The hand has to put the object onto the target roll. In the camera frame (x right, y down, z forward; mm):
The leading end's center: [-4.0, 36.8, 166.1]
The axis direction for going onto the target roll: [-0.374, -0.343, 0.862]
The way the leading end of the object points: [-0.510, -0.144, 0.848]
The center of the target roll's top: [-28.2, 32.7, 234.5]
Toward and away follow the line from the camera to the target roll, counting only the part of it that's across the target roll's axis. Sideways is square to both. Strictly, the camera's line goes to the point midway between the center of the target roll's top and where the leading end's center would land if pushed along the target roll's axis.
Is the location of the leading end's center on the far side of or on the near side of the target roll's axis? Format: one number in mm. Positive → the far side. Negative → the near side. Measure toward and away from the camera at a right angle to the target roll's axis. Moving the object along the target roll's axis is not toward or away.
-20.3
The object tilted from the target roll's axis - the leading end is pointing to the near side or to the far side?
Far side
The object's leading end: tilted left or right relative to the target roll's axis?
Left
